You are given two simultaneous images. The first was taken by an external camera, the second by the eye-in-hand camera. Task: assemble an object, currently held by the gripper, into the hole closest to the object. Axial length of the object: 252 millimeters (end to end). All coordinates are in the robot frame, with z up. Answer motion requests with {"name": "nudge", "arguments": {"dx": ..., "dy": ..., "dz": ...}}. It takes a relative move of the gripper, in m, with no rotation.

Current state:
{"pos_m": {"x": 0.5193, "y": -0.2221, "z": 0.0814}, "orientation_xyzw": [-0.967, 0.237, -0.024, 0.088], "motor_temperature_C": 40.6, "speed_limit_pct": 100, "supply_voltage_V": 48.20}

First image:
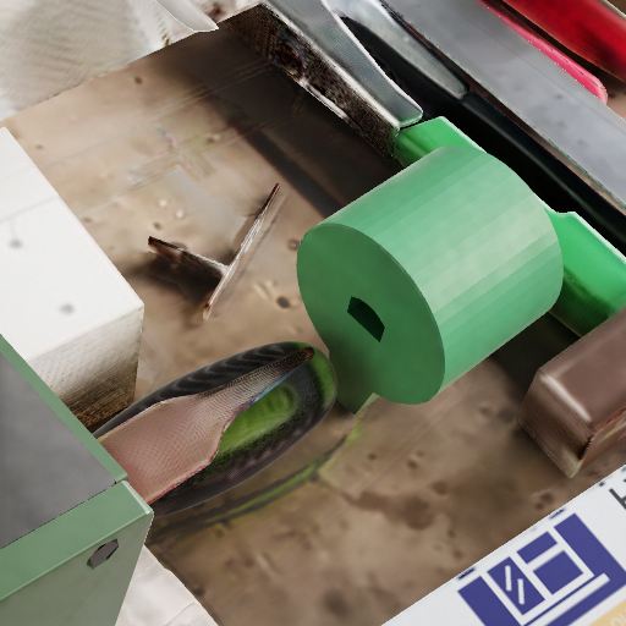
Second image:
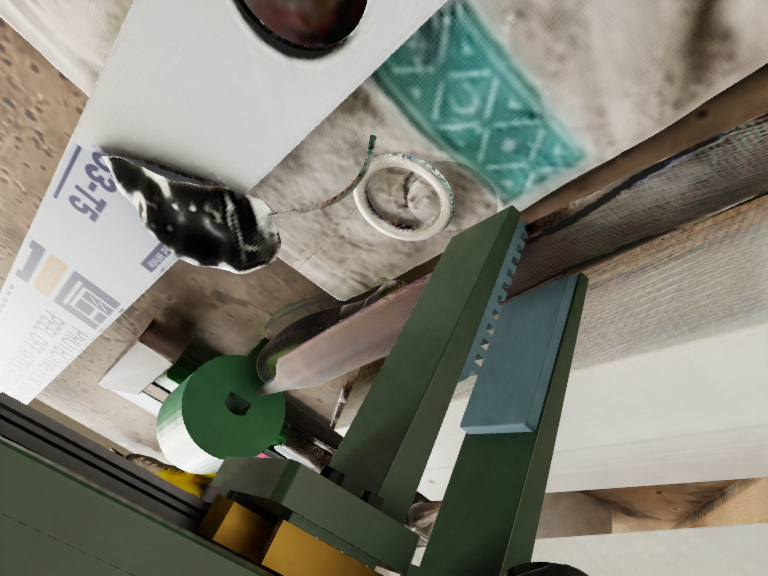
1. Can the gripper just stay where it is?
{"name": "nudge", "arguments": {"dx": 0.0000, "dy": 0.0000, "dz": 0.0000}}
